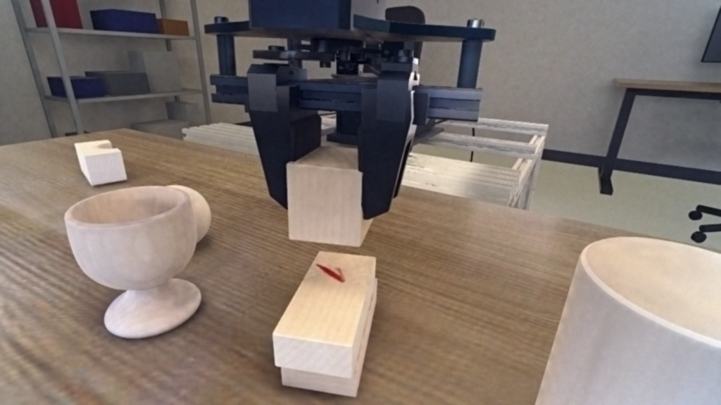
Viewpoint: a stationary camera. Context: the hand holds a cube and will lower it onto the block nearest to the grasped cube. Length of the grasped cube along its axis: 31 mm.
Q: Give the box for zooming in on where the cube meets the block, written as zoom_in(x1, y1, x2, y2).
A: zoom_in(120, 85, 440, 405)
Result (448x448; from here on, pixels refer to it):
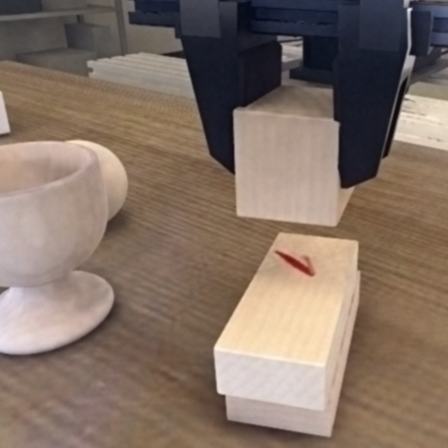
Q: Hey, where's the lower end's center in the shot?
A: (300, 199)
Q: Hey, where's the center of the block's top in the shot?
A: (297, 285)
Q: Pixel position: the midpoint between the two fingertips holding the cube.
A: (301, 166)
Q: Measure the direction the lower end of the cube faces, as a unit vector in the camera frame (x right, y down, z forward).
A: [-0.02, 0.93, 0.38]
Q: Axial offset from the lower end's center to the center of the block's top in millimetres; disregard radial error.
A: 23 mm
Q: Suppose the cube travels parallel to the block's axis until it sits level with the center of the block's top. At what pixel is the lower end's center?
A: (300, 265)
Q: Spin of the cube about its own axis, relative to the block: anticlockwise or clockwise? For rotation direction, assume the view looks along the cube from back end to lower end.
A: Clockwise
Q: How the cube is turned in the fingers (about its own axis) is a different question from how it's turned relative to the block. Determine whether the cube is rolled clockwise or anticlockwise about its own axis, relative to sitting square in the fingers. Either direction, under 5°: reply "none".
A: none
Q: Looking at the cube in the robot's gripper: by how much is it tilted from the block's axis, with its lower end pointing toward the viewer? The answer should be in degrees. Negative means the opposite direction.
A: 0
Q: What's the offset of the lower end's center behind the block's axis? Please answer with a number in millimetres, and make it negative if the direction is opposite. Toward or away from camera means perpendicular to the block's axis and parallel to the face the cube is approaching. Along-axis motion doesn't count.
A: 11
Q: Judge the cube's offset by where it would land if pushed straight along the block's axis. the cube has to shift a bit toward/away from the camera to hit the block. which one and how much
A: toward, 11 mm
